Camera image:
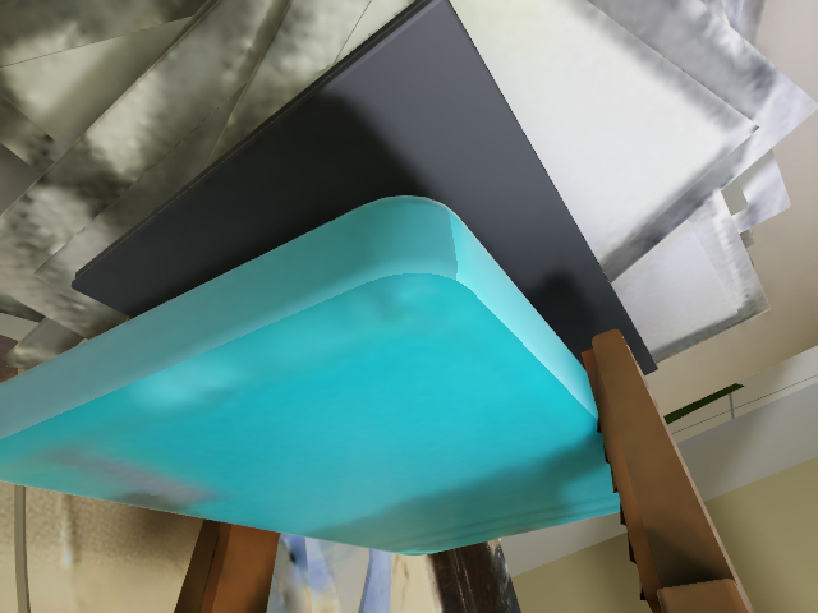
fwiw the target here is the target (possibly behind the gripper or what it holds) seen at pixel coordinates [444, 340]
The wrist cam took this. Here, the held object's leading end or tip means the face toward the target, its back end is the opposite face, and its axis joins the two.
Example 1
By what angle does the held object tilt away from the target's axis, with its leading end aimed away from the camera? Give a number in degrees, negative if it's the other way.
-5

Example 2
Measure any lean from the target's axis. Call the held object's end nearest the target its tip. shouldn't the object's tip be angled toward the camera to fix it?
no

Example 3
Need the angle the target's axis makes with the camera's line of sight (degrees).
55

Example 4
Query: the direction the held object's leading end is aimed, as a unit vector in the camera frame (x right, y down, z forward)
[-0.09, -0.83, 0.56]

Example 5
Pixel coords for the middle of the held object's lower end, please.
[406, 426]

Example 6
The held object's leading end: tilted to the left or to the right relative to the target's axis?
right

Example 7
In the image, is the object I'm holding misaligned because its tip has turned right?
Yes

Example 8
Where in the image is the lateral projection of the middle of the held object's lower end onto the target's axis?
[467, 414]

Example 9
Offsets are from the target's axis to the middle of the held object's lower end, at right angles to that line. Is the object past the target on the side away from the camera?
No

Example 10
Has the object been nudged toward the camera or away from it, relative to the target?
Toward it

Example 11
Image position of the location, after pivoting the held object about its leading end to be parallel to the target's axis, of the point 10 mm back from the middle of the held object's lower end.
[418, 478]

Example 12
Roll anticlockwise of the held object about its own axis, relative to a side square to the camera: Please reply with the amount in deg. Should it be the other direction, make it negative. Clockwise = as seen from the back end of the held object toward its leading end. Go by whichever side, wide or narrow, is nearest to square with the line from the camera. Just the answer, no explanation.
31

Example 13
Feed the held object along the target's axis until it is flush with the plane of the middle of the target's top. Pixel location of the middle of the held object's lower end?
[388, 349]

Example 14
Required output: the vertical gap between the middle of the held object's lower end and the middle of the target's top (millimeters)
17.5
